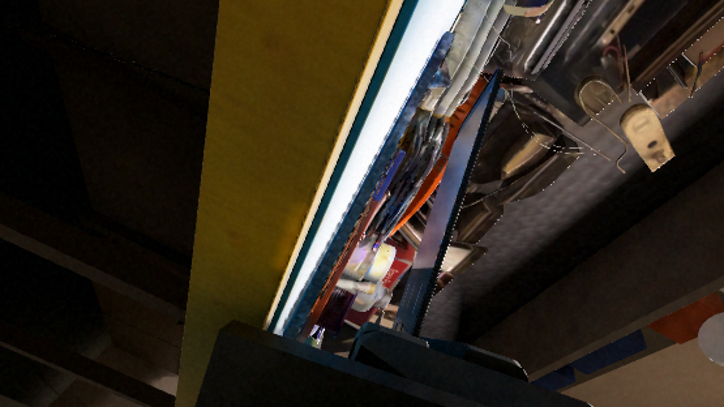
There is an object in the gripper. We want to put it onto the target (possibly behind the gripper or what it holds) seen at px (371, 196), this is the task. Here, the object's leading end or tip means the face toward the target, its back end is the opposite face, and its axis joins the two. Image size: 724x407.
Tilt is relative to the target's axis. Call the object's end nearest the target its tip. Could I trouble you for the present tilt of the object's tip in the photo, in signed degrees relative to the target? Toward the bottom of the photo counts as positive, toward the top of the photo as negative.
+9°
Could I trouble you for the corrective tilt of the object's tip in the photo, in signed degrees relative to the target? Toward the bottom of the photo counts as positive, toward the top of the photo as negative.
-9°
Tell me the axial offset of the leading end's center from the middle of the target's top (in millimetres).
38.4
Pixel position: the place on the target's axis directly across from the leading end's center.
(432, 228)
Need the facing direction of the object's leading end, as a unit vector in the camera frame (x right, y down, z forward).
[-0.94, -0.33, -0.03]
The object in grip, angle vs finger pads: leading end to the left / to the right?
Left
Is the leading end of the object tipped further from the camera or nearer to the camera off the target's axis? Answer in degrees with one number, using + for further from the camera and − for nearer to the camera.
+4
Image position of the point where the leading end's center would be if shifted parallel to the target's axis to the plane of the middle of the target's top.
(371, 196)
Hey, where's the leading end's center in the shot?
(431, 229)
